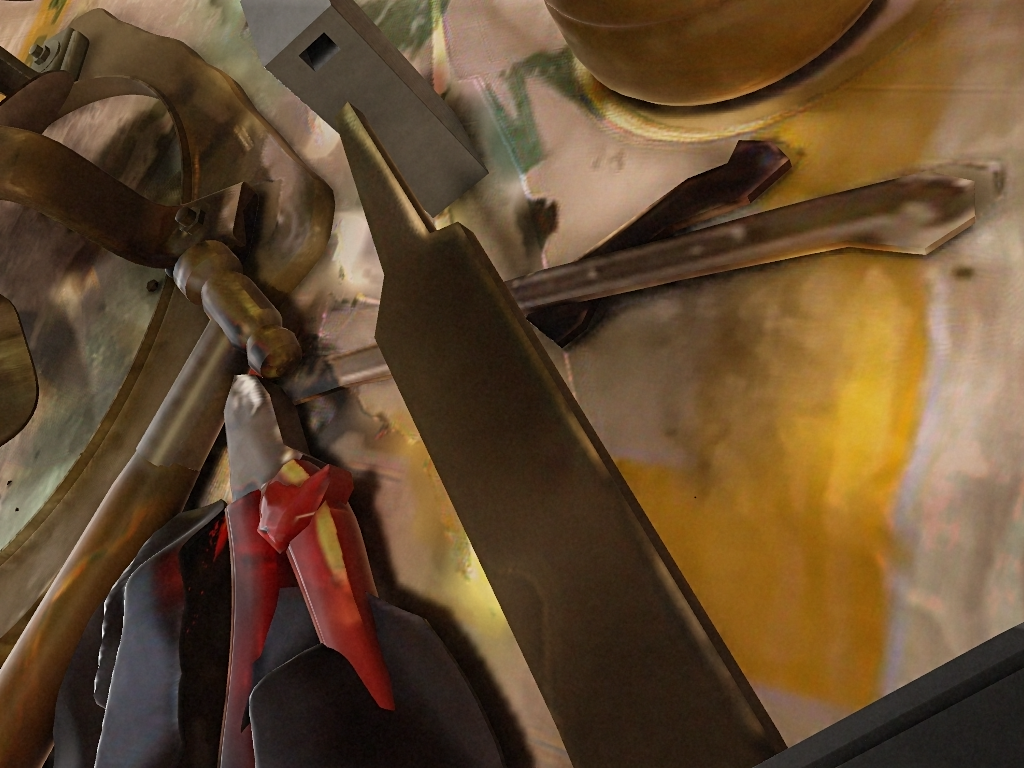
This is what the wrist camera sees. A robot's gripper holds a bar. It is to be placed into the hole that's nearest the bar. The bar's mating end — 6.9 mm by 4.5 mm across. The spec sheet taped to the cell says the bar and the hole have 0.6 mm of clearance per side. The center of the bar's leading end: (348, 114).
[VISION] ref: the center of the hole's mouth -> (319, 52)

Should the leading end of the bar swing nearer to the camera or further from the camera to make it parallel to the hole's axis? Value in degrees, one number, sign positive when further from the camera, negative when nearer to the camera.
-1

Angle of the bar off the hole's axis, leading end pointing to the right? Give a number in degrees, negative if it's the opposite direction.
-1

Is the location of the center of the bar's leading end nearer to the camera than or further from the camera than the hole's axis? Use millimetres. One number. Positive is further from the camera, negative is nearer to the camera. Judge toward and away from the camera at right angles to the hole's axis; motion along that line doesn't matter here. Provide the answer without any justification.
5

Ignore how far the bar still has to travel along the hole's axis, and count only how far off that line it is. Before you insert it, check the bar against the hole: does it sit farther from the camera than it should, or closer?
Farther

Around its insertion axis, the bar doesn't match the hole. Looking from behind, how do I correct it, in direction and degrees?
Clockwise by 5°

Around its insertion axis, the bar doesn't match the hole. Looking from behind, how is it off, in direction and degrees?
Counter-clockwise by 5°
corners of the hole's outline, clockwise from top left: (298, 55), (324, 32), (340, 49), (315, 72)
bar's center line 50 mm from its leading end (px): (416, 261)
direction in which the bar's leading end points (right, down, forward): [-0.37, -0.73, 0.57]

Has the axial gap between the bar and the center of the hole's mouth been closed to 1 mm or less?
no
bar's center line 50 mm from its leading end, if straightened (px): (413, 265)
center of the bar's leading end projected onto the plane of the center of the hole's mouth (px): (328, 69)
